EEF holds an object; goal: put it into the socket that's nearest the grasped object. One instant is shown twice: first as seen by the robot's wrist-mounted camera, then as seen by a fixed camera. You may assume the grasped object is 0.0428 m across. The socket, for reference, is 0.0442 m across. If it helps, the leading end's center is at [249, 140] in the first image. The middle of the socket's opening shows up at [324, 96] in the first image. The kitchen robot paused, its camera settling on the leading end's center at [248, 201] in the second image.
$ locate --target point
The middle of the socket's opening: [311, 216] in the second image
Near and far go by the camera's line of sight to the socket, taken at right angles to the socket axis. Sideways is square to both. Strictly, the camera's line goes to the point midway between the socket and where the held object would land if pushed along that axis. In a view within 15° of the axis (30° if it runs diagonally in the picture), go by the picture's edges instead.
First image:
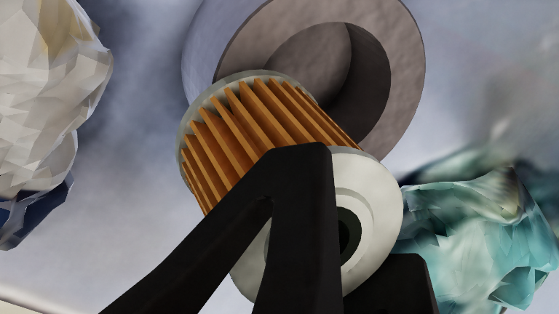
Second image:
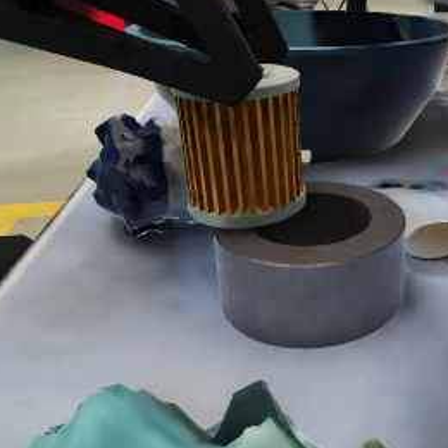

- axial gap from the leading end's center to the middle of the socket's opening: 2.1 mm
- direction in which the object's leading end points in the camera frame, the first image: [-0.37, -0.48, 0.80]
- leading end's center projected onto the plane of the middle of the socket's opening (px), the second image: [248, 206]
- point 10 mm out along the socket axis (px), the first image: [339, 110]
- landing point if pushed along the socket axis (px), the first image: [247, 137]
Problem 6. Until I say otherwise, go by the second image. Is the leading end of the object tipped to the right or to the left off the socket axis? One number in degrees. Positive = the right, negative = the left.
1
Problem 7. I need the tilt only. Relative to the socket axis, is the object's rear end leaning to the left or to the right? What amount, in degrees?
left, 1°
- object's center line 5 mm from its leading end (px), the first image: [255, 148]
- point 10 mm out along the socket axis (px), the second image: [310, 191]
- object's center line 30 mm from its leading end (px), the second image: [241, 125]
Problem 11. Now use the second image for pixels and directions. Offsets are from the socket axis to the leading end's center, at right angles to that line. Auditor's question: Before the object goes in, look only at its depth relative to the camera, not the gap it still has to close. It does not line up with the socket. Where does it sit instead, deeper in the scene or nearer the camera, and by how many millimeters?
Deeper in the scene, 12.2 mm
